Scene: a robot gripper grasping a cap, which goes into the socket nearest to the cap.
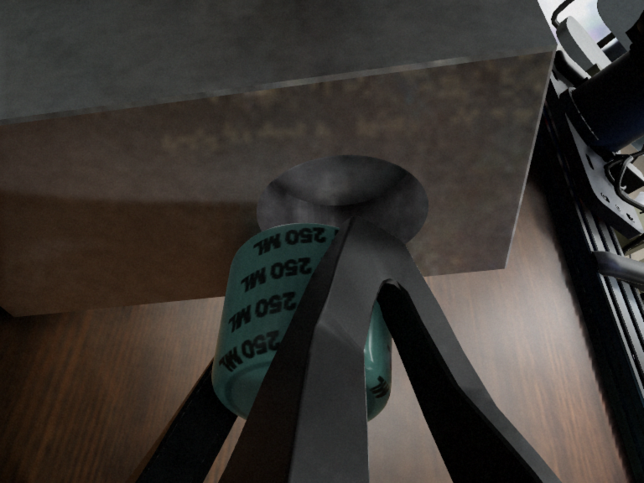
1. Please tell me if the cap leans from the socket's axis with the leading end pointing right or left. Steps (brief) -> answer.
Leading end at [311, 275]
10 mm back along its center line: [307, 314]
If it were straight, that would be at [312, 317]
The difference has a component of 4.3 px left
At about 5.07 px/mm, that's 4.3 / 5.07 = 0.8 mm
Its tail end leans asin(0.8 / 10) = 5° that way, so its leading end points right
Final answer: Right
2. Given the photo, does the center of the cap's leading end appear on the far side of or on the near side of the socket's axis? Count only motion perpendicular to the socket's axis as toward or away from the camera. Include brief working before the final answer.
Leading end at [311, 275], socket at [342, 216]
Gap along the axis ≈ 6.4 mm
Pushed straight in, it lands at [311, 250]
Its miss has a component of 32.6 px to the far side
Scale that way ≈ 2.91 px/mm
Offset = 32.6 / 2.91 = 11.2 mm
Final answer: Far side
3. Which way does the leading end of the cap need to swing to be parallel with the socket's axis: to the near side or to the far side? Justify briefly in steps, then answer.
Leading end at [311, 275]
10 mm back along its center line: [307, 314]
If it were straight, that would be at [312, 317]
The difference has a component of 3.0 px to the near side
At about 2.46 px/mm, that's 3.0 / 2.46 = 1.2 mm
Its tail end leans asin(1.2 / 10) = 7° that way, so its leading end points to the far side
Final answer: Near side
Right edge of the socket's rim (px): [428, 212]
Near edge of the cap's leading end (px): [308, 218]
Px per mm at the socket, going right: 5.0
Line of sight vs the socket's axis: 51 deg
